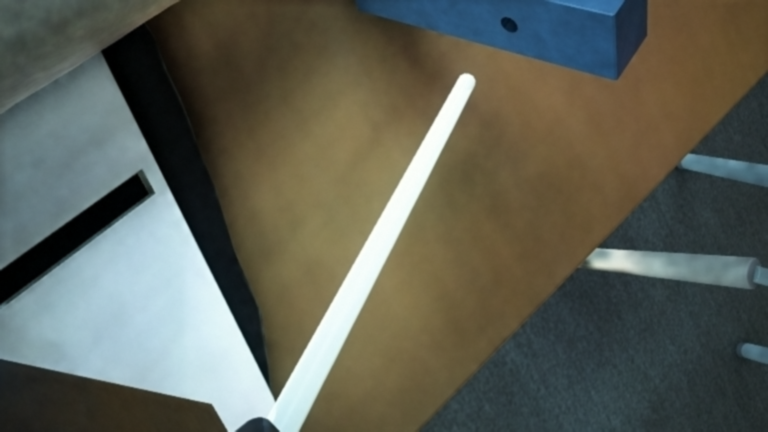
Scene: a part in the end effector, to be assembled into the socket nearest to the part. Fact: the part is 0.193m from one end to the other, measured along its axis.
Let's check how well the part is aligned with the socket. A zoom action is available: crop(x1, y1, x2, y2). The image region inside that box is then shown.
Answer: crop(370, 0, 550, 180)
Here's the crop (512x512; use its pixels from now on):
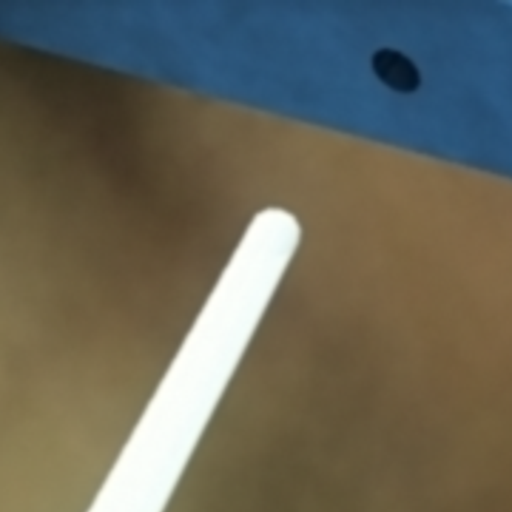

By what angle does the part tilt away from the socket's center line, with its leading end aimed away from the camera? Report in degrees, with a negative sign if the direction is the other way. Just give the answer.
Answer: 33.2

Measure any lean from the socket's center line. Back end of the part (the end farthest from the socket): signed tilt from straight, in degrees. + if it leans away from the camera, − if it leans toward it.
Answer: -33.2°

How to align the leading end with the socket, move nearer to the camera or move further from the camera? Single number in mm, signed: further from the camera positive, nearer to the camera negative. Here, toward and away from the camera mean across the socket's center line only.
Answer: 0

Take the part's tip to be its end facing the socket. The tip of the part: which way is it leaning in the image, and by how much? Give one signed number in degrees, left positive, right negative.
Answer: 3.9°

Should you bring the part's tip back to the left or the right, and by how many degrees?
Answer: The right, 3.9°

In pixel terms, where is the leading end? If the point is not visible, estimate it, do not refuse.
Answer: (275, 233)

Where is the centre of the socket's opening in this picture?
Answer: (395, 70)

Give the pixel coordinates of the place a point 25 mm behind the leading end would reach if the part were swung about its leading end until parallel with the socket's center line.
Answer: (158, 385)

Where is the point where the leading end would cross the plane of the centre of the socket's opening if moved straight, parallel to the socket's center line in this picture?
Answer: (397, 74)
